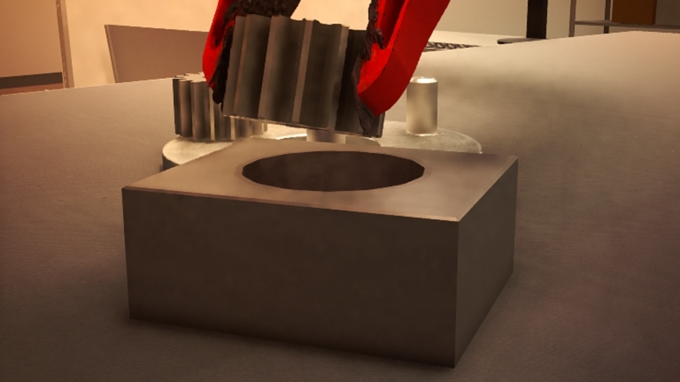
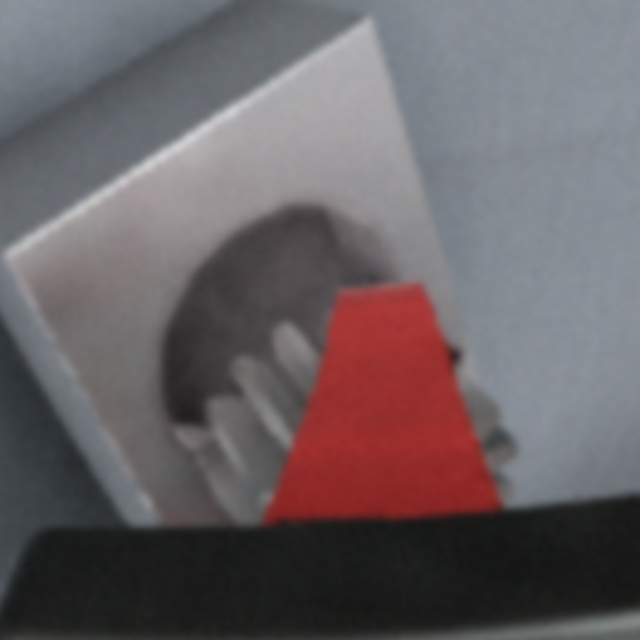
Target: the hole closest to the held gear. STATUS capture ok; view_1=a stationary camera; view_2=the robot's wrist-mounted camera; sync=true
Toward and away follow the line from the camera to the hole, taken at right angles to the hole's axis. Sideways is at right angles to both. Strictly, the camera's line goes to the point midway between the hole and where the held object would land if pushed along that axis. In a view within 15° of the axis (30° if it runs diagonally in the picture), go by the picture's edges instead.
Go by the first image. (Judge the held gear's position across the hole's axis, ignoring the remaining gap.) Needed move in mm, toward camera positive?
7 mm

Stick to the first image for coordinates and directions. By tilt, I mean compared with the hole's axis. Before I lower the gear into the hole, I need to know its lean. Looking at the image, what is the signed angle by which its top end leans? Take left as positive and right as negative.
-9°

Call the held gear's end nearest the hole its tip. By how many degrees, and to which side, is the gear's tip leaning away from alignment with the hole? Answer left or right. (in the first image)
9 degrees, left

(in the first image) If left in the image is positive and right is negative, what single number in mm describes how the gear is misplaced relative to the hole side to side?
+8 mm

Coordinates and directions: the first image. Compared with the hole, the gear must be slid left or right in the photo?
Right

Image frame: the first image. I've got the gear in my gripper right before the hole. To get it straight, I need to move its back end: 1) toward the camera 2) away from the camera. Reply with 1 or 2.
1

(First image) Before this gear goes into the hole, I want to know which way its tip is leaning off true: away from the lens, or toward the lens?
Toward the lens
